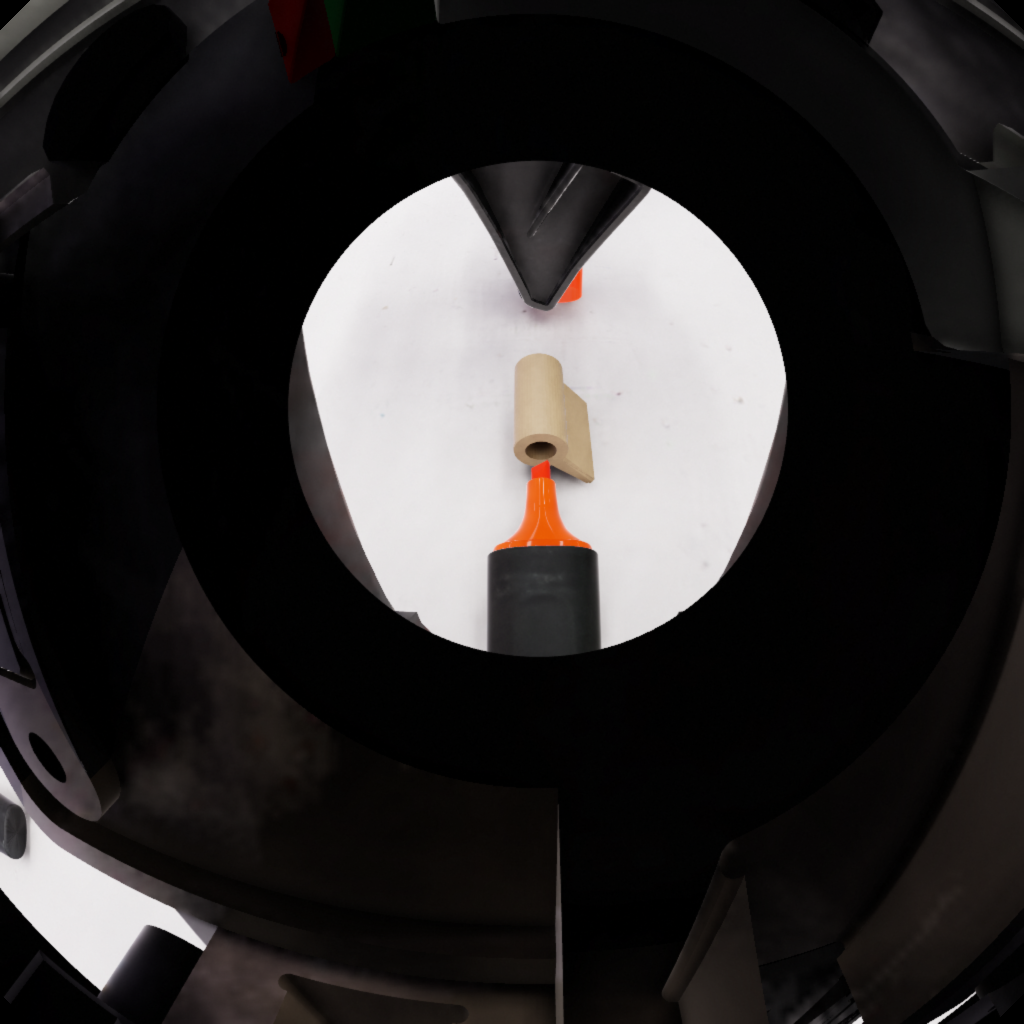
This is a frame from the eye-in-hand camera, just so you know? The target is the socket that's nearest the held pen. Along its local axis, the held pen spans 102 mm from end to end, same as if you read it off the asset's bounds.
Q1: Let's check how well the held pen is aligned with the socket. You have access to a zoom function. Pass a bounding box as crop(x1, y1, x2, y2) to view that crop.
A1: crop(420, 380, 620, 580)
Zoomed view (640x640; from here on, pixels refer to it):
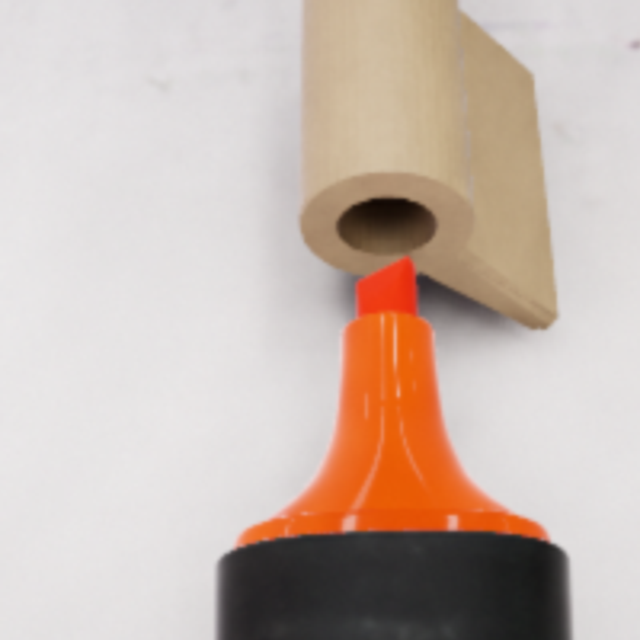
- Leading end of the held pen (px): [388, 263]
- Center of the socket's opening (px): [386, 226]
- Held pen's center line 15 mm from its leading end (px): [392, 421]
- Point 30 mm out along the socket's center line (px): [393, 515]
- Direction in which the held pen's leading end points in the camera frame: [0.01, -0.91, 0.42]
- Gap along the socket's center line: 9.0 mm
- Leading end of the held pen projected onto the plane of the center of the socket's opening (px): [386, 183]
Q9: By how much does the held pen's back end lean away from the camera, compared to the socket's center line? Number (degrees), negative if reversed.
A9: +6
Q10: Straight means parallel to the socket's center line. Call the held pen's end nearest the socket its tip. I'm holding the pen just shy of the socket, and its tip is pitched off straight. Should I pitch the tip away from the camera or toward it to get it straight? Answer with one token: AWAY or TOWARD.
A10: AWAY
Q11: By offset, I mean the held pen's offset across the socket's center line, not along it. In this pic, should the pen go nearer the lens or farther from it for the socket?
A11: Farther
